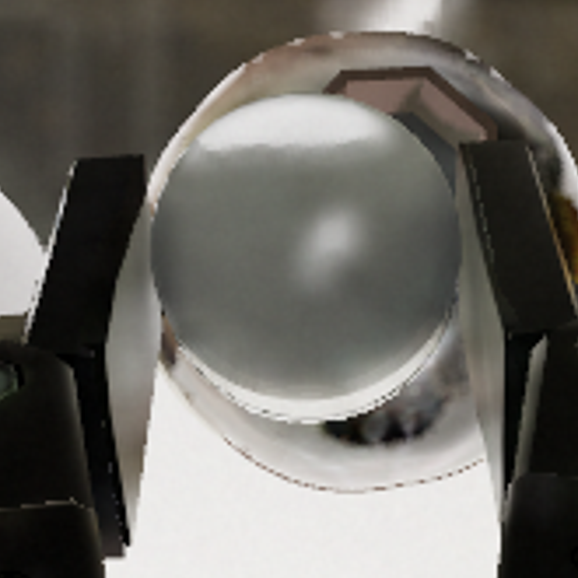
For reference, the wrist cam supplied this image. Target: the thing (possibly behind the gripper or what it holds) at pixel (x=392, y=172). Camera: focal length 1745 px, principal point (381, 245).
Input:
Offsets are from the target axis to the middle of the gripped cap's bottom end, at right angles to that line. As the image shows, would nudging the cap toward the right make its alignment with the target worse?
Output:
No

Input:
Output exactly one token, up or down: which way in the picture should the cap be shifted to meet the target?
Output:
up

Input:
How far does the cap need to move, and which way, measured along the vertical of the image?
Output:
12.4 mm toward the top

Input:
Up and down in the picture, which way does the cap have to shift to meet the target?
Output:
Up
